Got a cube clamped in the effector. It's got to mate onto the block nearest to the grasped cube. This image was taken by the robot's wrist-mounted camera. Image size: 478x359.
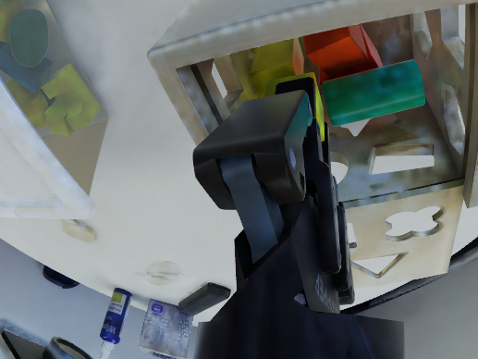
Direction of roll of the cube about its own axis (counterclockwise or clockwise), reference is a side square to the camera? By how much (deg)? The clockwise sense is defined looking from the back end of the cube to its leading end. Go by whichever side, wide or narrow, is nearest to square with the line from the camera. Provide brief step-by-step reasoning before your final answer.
Across its leading end, its midline runs from (273,98) to (319,90)
Square to the camera, that would run from (272,93) to (319,96)
So it's rolled about 17° counterclockwise
So: counterclockwise, 17 deg
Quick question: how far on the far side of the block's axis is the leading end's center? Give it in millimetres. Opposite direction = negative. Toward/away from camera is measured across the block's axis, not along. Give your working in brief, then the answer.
Leading end at (295,94), block at (276,87)
Gap along the axis ≈ 10.4 mm
Pushed straight on, it lands at (296,85)
Its miss has a component of 4.1 px closer to the camera
Scale that way ≈ 1.28 px/mm
Offset = 4.1 / 1.28 = 3.2 mm
So: -3.2
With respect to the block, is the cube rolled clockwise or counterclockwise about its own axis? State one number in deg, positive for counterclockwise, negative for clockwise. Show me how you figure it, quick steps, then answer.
Across its leading end, its midline runs from (273,98) to (319,90)
Matched to the block, that would run from (273,99) to (318,90)
So it's rolled about 2° clockwise
So: -2
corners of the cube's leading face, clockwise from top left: (266,80), (313,71), (323,108), (279,116)
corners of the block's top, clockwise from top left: (248,74), (291,64), (303,100), (262,109)
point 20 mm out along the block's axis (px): (273,106)
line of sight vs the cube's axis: 38 deg
